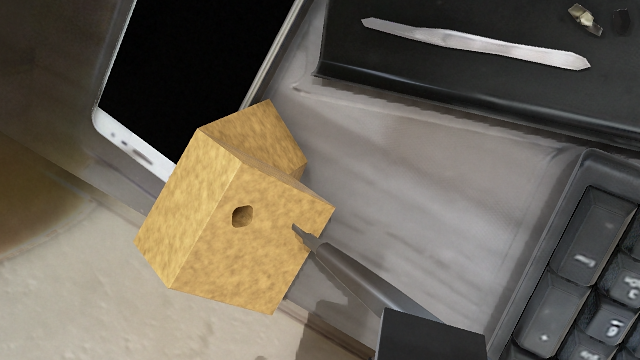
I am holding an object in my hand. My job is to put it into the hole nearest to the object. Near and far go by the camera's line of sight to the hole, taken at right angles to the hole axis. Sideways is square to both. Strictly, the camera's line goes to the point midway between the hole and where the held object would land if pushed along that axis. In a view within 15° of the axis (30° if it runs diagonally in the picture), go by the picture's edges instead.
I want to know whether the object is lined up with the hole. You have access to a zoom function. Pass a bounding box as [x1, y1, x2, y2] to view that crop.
[200, 130, 400, 330]
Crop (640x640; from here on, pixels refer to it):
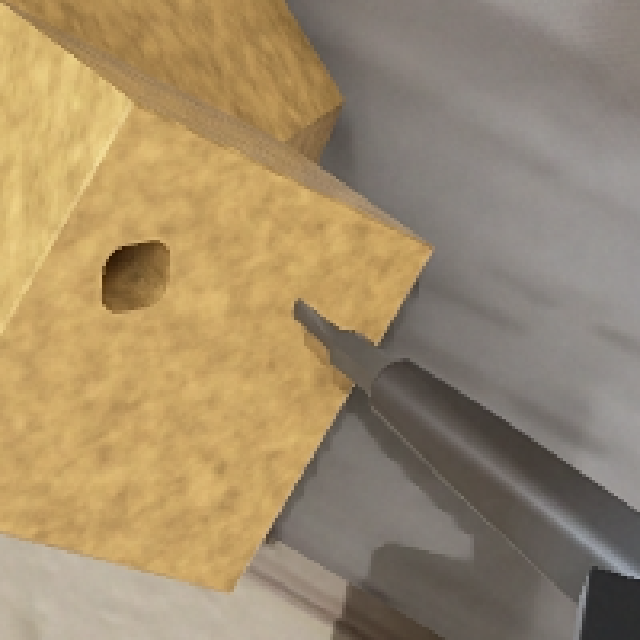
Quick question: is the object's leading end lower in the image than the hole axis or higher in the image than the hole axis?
higher
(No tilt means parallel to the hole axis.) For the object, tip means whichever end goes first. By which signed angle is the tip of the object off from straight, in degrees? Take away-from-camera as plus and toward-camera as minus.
-12°
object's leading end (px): (295, 307)
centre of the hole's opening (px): (135, 276)
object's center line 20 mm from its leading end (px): (427, 414)
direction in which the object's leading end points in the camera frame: [-0.67, -0.47, 0.58]
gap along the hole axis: 28 mm
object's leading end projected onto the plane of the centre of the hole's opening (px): (162, 199)
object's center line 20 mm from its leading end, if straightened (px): (407, 398)
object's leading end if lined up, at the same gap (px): (264, 391)
